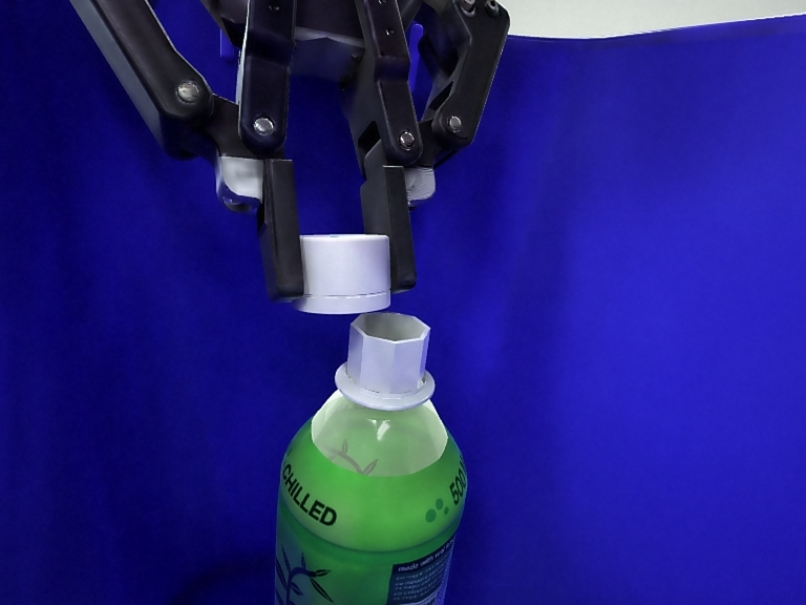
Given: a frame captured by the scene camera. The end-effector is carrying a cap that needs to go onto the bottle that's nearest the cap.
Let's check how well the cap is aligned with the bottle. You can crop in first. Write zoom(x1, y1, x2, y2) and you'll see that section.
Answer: zoom(180, 190, 510, 520)
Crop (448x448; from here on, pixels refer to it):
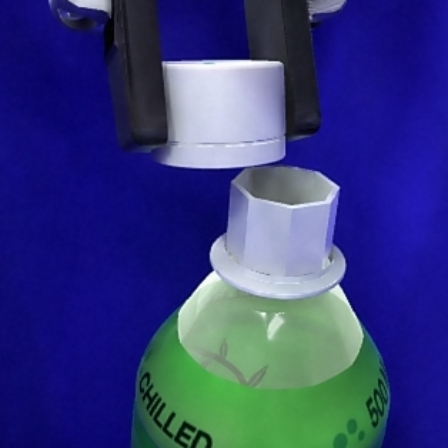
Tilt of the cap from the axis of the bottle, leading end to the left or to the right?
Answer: Right
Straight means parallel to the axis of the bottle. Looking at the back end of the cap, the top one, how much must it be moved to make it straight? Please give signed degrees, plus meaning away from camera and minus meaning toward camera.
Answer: -11°
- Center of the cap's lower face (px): (219, 156)
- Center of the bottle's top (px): (286, 184)
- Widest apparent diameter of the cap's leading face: 134 px
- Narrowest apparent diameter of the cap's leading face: 23 px
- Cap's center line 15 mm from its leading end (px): (217, 88)
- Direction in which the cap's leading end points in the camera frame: [0.00, 0.99, 0.17]
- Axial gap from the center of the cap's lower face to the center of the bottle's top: 5.3 mm
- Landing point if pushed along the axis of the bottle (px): (217, 177)
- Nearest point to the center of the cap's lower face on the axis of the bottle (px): (288, 163)
